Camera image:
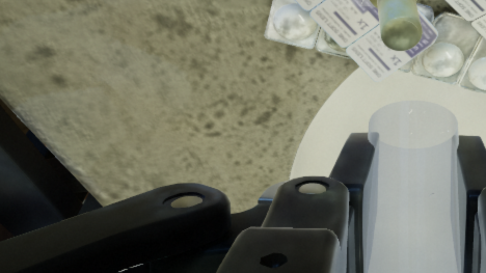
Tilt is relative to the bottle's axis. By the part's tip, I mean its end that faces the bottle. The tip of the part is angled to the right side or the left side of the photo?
It is angled to the right side.

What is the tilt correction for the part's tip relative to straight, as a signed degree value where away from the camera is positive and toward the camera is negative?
+14.5°

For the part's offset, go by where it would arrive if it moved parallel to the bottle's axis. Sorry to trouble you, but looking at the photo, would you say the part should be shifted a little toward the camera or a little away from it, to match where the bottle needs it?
toward
